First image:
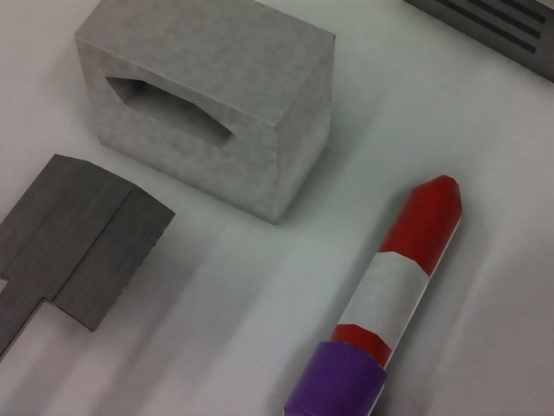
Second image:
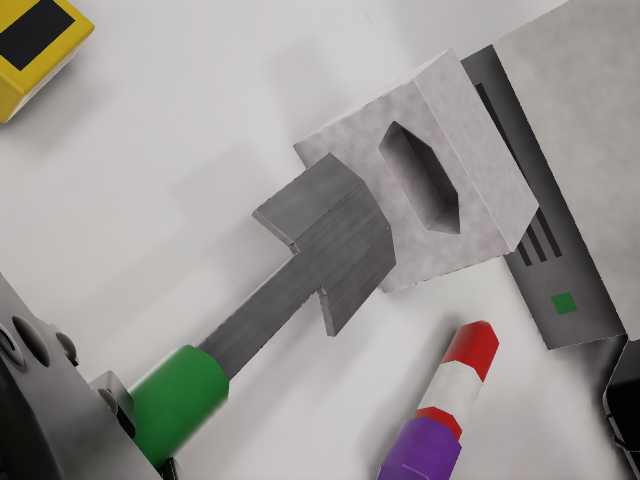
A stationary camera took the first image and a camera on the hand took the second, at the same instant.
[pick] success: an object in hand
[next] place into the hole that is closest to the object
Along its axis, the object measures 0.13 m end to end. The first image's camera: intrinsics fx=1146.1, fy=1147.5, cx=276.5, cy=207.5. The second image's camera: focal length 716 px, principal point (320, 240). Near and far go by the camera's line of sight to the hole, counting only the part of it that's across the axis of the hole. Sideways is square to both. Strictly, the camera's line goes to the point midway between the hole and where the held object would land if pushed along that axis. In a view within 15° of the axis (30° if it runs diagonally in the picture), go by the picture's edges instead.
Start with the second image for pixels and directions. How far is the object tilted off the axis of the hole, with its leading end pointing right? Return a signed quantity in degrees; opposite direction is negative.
1
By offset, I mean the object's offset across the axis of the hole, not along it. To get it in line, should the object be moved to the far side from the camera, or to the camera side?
To the camera side, 7.7 mm.
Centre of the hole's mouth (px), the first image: (170, 110)
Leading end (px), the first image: (115, 185)
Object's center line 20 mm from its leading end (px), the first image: (72, 244)
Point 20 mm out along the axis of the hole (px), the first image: (130, 166)
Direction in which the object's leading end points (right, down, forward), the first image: [0.49, -0.76, 0.43]
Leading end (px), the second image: (359, 210)
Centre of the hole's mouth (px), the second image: (423, 180)
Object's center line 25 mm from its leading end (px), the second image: (317, 251)
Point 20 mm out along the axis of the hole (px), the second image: (397, 209)
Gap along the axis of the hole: 22.1 mm
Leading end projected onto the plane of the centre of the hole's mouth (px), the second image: (390, 179)
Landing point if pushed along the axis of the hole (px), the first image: (159, 124)
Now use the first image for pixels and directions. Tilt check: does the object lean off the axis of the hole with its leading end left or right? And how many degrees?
1 deg right
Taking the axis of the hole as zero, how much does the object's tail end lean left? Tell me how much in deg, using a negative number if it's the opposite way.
1
